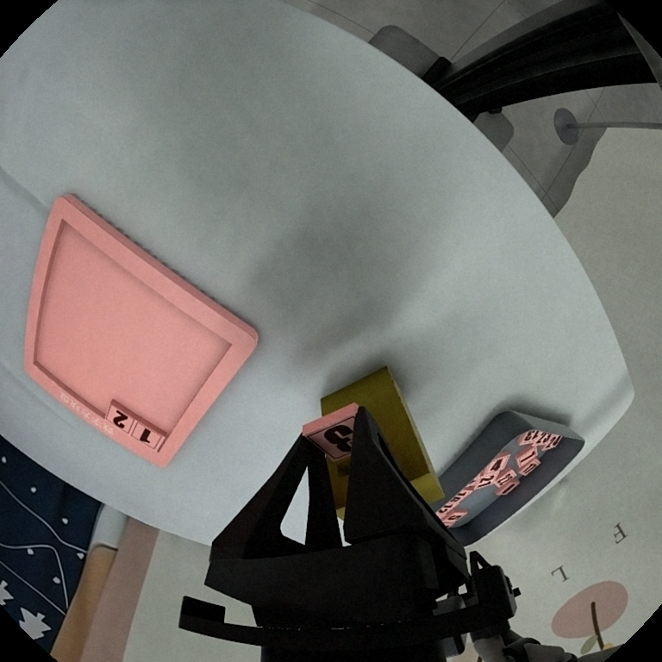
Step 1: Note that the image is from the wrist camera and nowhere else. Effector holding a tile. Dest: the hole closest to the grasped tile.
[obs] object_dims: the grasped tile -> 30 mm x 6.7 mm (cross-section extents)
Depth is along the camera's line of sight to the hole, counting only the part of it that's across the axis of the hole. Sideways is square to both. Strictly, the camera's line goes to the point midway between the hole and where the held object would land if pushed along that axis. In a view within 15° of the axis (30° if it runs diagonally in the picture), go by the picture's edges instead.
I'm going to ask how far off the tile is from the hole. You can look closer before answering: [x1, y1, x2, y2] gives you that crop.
[310, 390, 430, 510]
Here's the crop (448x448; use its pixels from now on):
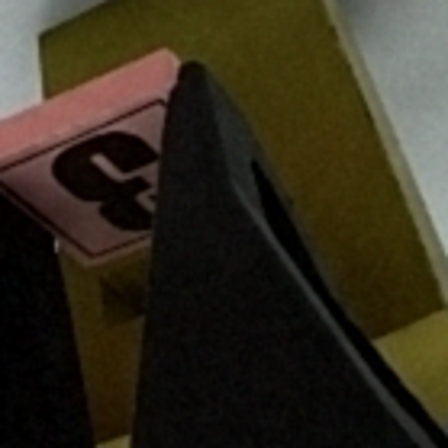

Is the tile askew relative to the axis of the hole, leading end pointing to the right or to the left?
right

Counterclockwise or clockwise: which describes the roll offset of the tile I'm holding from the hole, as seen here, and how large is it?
Clockwise, 4°.

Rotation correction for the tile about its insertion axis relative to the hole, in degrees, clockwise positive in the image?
-4

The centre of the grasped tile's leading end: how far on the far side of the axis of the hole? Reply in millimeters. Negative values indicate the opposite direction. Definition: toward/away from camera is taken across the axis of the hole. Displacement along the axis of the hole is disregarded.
-4.0

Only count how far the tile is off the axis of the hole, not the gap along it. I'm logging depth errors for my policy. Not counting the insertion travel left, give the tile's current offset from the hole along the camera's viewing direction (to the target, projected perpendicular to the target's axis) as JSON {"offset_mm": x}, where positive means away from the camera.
{"offset_mm": -4.0}

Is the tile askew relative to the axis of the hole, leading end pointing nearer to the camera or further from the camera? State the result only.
further

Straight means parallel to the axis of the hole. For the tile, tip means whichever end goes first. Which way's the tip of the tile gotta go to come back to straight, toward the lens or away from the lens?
Toward
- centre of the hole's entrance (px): x=198, y=264
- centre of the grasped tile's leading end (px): x=175, y=215
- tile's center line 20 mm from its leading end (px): x=105, y=149
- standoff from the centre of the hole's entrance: 16.5 mm
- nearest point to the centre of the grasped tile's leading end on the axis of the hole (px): x=150, y=211
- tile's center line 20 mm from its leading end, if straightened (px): x=109, y=139
